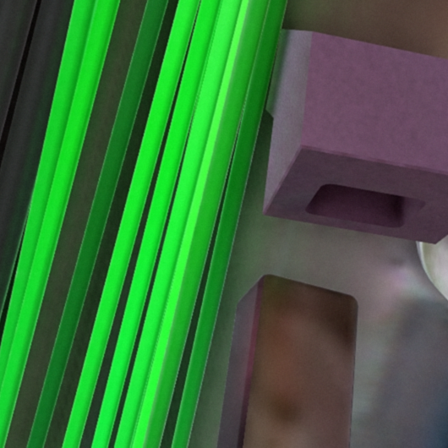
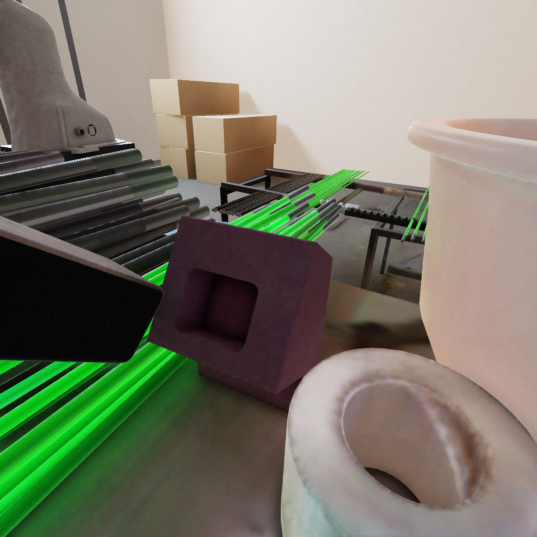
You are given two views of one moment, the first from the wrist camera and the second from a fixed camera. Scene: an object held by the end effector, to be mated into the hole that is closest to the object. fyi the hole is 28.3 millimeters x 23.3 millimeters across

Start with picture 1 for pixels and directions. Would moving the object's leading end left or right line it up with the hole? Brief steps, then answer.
Leading end at (297, 295), hole at (363, 207)
Gap along the axis ≈ 25.8 mm
Pushed straight in, it lands at (306, 203)
Its miss has a component of 57.4 px left
Scale that way ≈ 3.72 px/mm
Offset = 57.4 / 3.72 = 15.4 mm
Final answer: Right

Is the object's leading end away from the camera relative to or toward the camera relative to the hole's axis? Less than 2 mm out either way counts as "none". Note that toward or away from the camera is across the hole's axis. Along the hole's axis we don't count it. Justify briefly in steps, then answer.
Picture 1: leading end at (297, 295), hole at (363, 207)
Picture 2: leading end at (120, 308), hole at (214, 308)
Let g be the gap along the axis, d the offset away from picture 1's camera, and s the offset to the right in picture 1
s ≈ -15.4 mm
In picture 1 it looks 24.1 mm out along the axis: 0.93 g + 0.37 d + 0.01 s = 24.1
In picture 2 it looks 0.9 mm across the axis (down is positive): 1.0 d + 0.01 s = 0.9
Solving: g = 25.7 mm, d = 1.1 mm
Final answer: none

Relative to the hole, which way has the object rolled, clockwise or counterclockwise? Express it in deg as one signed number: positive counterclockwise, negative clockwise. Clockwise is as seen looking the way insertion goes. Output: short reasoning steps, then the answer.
Across its leading end, its midline runs from (249, 283) to (343, 307)
Matched to the hole, that would run from (248, 286) to (345, 305)
So it's rolled about 8° clockwise
Final answer: -8

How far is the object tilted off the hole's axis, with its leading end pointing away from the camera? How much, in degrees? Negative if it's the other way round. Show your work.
If it were straight, the object would be seen about 75° from end-on
It's seen about 66° from end-on
Its tail end leans 75 - 66 = 9° toward the camera, so its leading end points away from the camera
Final answer: 9

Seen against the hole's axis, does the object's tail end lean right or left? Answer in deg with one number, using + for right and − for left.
0

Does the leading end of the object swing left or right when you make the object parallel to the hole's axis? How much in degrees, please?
0°
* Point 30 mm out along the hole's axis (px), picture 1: (355, 316)
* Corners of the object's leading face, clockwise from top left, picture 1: (264, 268), (360, 293), (326, 320), (237, 298)
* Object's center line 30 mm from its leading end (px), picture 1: (285, 410)
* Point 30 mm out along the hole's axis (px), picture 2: (154, 306)
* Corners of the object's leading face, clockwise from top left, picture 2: (110, 259), (170, 292), (132, 365), (75, 323)
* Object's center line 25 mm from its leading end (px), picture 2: (31, 288)
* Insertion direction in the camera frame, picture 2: [0.36, 0.13, 0.93]
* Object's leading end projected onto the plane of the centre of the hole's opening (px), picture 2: (176, 309)
